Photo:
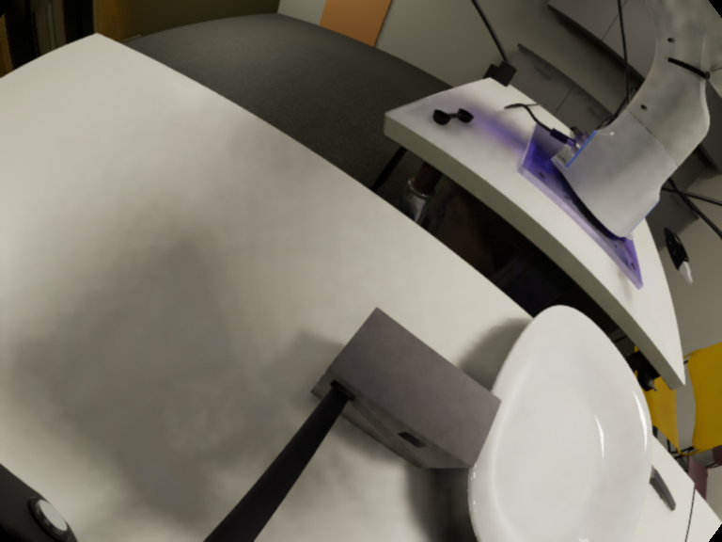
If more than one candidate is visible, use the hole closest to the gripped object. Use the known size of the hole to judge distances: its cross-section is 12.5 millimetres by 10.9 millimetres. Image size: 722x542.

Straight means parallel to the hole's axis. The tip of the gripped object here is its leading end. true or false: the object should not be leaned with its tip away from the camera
true

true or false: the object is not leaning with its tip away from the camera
false

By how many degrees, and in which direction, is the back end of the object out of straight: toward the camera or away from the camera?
21°, toward the camera

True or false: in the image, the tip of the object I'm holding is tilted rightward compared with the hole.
False

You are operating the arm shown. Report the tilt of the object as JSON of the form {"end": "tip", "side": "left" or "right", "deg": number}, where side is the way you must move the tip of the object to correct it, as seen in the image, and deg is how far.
{"end": "tip", "side": "right", "deg": 2}
